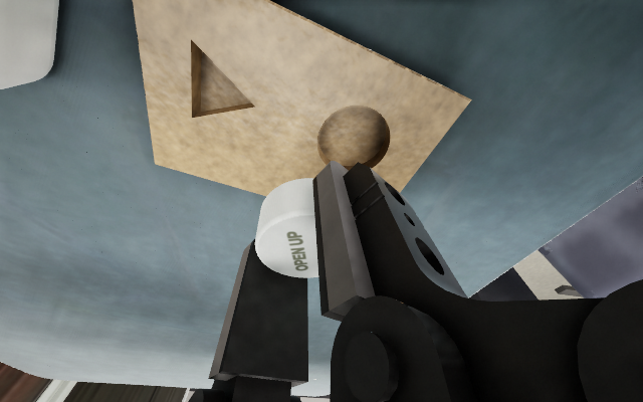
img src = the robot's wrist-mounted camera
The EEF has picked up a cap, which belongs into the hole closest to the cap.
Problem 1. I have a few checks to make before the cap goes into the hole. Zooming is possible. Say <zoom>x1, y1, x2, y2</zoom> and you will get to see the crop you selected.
<zoom>170, 110, 440, 380</zoom>
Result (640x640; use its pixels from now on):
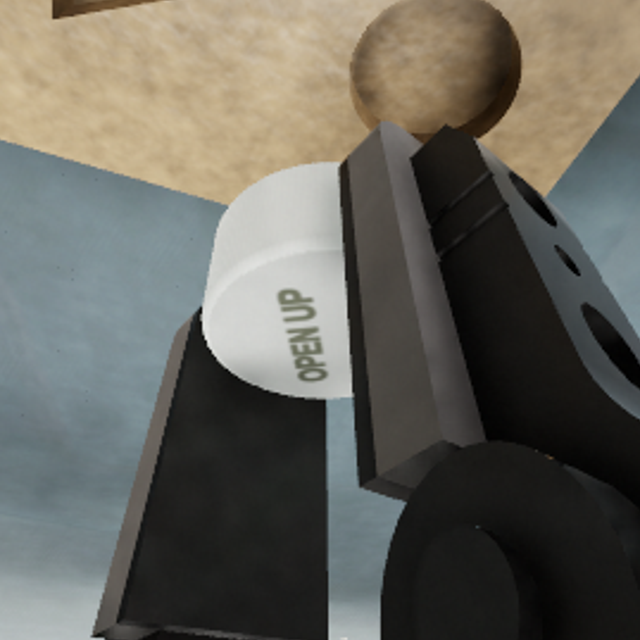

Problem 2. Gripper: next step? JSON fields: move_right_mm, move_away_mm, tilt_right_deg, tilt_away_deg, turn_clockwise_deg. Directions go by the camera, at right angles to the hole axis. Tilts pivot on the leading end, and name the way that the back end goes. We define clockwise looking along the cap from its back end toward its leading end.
{"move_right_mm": 18.8, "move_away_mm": -5.4, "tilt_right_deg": -4, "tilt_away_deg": -2, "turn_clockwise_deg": 0}

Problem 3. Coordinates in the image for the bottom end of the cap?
(329, 253)

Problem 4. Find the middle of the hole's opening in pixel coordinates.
(434, 80)

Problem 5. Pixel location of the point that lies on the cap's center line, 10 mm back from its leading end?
(331, 309)

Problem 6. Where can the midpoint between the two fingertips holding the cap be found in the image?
(331, 301)

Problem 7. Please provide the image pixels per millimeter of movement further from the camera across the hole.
4.9

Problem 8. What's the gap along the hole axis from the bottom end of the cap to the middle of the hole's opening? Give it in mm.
41 mm

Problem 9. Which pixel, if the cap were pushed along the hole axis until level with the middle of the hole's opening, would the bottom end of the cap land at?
(341, 113)
